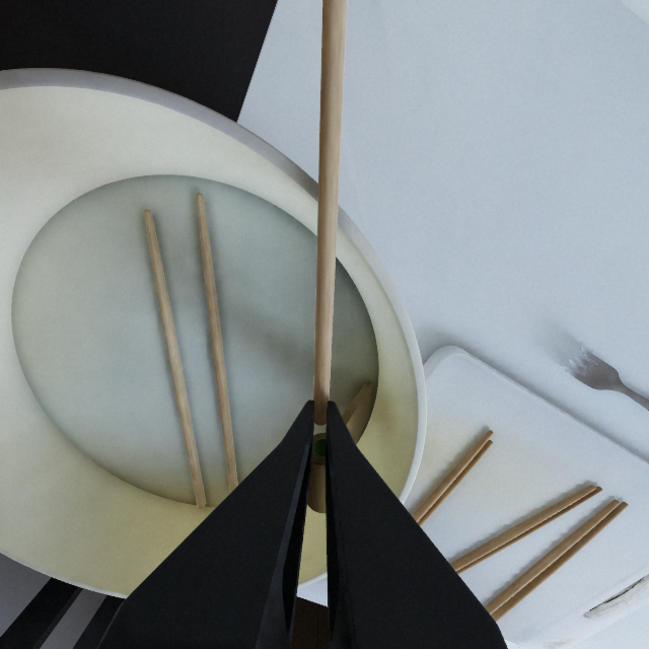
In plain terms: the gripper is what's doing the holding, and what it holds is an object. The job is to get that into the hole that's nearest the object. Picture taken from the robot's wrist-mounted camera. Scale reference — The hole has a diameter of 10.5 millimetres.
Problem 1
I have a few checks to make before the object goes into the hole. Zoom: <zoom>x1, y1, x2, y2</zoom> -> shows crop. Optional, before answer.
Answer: <zoom>260, 350, 380, 470</zoom>
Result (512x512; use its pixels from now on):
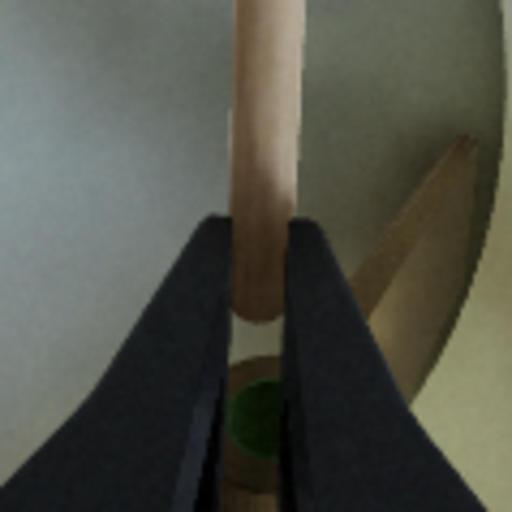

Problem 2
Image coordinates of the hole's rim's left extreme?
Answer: [228, 415]

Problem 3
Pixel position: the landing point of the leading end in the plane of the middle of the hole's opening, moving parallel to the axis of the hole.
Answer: [255, 417]

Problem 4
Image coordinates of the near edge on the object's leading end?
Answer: [257, 328]

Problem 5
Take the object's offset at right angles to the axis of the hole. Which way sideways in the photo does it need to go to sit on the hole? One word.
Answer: right

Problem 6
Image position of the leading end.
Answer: [258, 304]

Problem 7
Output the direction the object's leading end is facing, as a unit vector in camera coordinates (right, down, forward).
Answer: [-0.03, 0.95, 0.30]

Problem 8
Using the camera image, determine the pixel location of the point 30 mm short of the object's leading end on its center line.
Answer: [267, 50]

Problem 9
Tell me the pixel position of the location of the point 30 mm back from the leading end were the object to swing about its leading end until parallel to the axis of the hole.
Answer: [265, 50]
